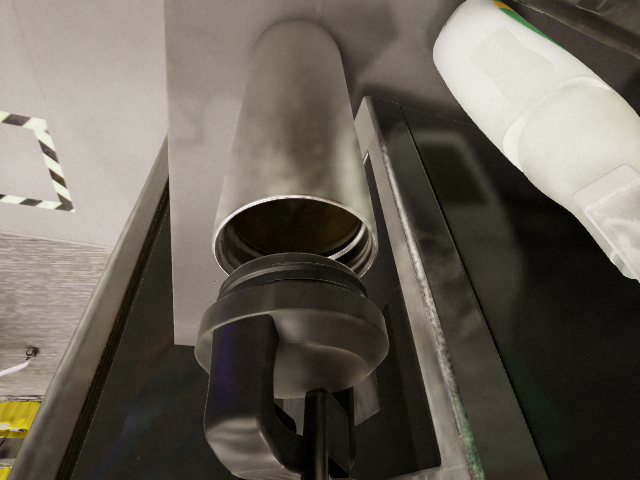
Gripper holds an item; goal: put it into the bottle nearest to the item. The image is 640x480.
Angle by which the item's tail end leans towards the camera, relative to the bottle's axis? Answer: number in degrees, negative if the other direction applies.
1.2
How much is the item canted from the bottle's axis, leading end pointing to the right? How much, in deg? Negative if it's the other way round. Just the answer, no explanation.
-0.3
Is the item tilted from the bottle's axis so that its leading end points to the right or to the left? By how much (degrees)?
0.3 deg left
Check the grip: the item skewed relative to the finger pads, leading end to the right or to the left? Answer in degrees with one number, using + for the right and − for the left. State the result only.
1.4
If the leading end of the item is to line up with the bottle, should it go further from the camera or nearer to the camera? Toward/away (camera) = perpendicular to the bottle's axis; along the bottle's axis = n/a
nearer
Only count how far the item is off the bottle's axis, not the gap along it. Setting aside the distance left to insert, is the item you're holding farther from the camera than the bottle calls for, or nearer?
Farther
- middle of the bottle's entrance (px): (296, 256)
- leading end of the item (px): (294, 293)
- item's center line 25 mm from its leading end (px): (293, 346)
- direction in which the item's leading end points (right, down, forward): [-0.05, -0.75, 0.66]
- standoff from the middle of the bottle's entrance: 12.5 mm
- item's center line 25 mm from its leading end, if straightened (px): (293, 347)
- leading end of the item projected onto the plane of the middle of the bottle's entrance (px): (294, 271)
